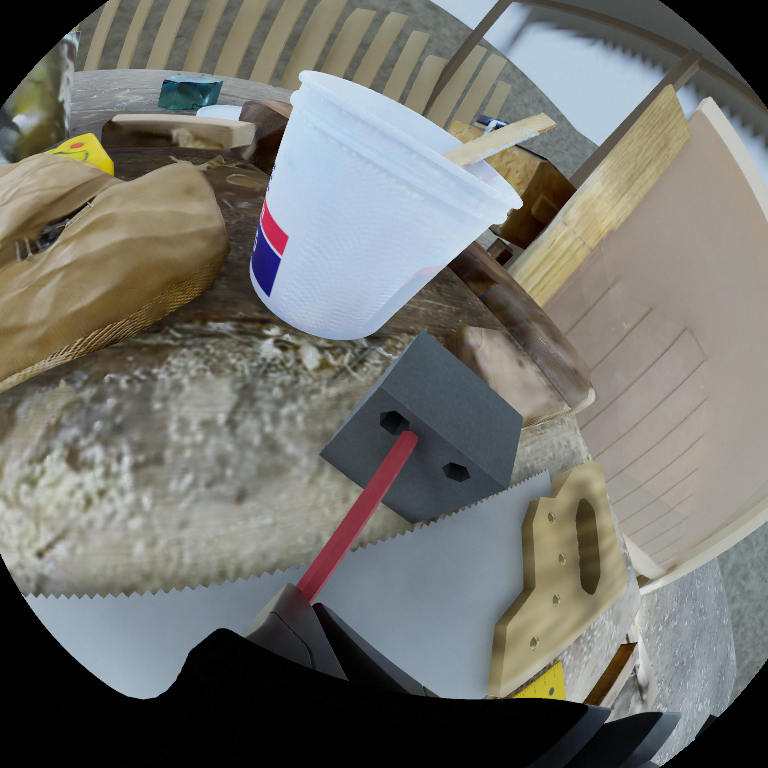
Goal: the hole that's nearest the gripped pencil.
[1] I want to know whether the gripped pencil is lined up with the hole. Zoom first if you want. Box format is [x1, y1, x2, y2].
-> [360, 380, 480, 500]
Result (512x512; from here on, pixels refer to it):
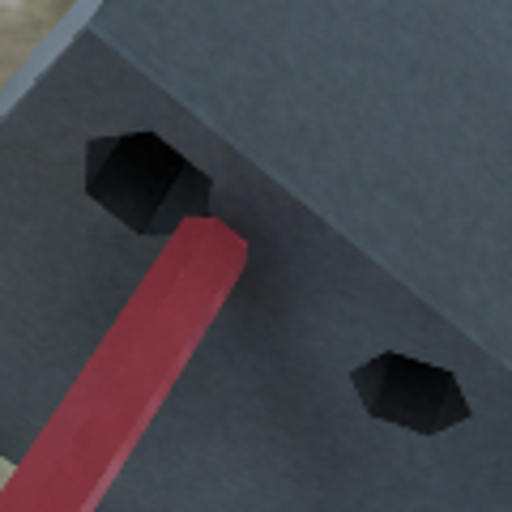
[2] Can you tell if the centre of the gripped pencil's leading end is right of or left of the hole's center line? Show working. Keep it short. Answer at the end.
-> Leading end at (215, 241), hole at (146, 186)
Gap along the axis ≈ 1.5 mm
Pushed straight in, it lands at (222, 228)
Its miss has a component of 87.0 px right
Scale that way ≈ 13.22 px/mm
Offset = 87.0 / 13.22 = 6.6 mm
Final answer: right
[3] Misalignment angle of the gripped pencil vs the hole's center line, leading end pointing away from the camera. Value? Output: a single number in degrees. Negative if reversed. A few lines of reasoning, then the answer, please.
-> If it were straight, the gripped pencil would be seen about 52° from end-on
It's seen about 58° from end-on
Its back end leans 58 - 52 = 6° farther from the camera, so its leading end points closer to the camera
Final answer: -6
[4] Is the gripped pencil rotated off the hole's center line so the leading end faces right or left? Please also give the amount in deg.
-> right, 3°
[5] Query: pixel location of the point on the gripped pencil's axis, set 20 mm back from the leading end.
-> (80, 451)
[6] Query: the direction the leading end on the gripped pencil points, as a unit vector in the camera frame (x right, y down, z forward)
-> [0.49, -0.62, 0.61]
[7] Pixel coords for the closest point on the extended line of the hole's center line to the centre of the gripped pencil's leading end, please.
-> (138, 199)
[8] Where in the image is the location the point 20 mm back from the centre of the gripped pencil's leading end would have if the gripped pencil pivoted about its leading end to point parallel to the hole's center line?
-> (99, 447)
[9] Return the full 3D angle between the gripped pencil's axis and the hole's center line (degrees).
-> 7°
